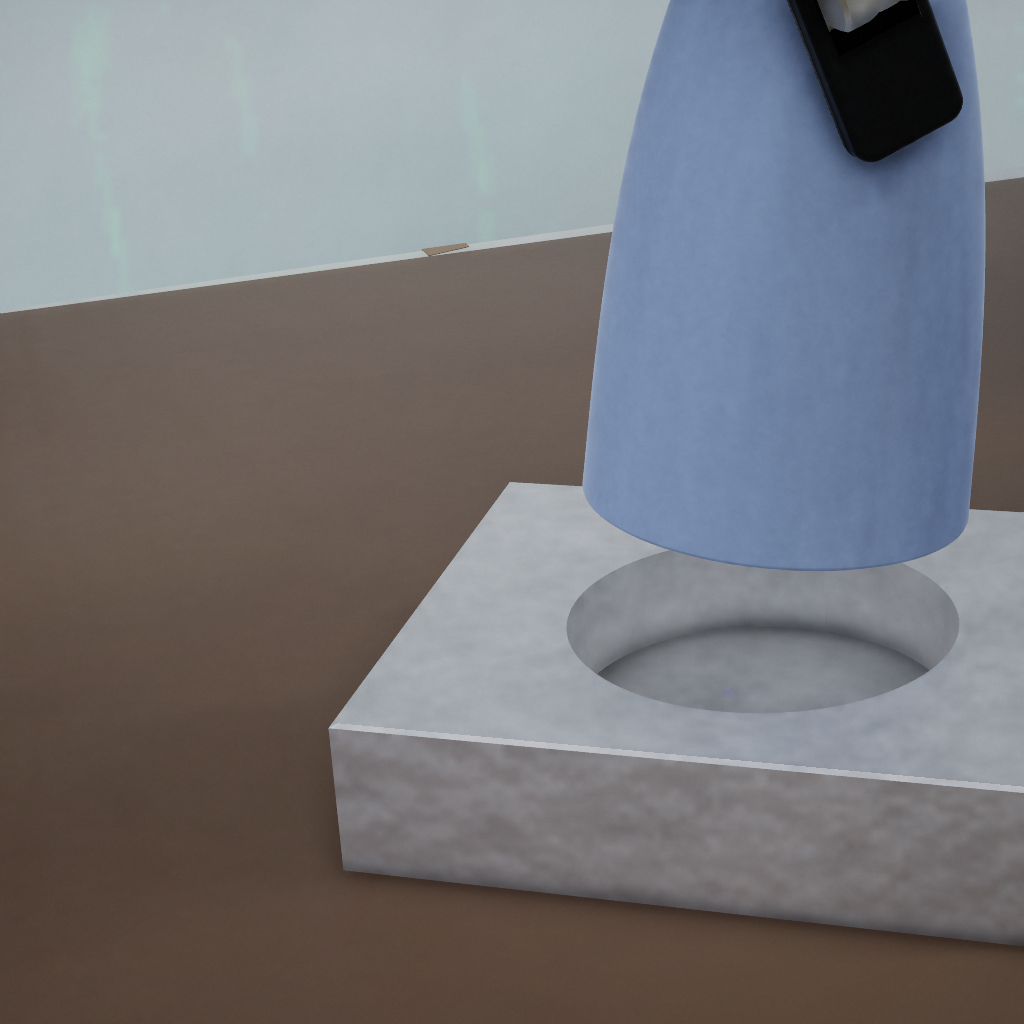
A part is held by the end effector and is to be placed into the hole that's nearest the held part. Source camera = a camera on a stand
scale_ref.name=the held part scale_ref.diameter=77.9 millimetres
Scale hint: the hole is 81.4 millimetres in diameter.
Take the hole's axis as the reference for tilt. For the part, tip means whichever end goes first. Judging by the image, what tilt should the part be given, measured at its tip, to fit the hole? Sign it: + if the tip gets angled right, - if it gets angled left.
6°
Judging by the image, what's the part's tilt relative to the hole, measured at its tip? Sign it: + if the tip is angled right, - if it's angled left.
-6°
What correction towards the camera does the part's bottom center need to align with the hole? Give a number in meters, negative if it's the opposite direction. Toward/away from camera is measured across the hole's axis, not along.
-0.0022
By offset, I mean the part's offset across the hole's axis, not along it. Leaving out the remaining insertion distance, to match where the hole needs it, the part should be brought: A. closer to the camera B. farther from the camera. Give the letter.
B
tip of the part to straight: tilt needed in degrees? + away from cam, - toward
+3°
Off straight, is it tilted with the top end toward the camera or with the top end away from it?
Top away
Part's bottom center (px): x=773, y=499
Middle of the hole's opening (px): x=761, y=619
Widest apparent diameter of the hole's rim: 392 px
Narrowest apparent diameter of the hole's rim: 174 px
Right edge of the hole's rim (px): x=958, y=616
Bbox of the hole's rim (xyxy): [566, 539, 958, 713]
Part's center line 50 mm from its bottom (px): x=795, y=259
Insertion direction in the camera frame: [0.06, 0.92, 0.40]
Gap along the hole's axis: 0.0283 m
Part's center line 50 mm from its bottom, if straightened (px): x=770, y=262
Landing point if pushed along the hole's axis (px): x=775, y=623
